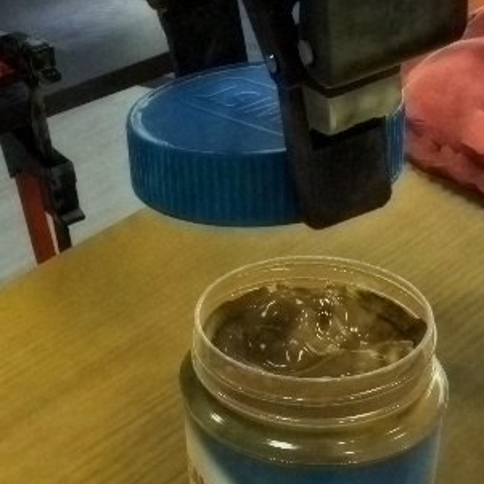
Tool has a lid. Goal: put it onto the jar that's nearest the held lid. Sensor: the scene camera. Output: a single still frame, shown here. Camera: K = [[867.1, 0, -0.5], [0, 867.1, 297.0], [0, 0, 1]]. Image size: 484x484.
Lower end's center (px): x=261, y=167
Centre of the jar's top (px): x=308, y=311
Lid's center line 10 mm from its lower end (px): x=259, y=134
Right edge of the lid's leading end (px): x=402, y=159
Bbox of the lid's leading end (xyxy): [131, 118, 402, 228]
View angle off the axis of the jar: 56°
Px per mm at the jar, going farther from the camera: 2.0
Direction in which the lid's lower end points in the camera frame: [0.18, 0.84, 0.51]
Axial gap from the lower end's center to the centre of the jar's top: 37.6 mm
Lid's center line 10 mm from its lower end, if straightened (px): x=260, y=134
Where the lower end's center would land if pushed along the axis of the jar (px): x=262, y=281
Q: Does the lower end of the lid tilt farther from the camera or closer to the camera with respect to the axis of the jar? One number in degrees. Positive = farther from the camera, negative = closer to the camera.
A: 0
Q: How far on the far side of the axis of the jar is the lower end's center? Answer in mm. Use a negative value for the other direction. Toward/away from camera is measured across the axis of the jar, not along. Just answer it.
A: 16.2
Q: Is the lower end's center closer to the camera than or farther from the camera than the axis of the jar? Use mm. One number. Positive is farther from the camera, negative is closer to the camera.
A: 16.2
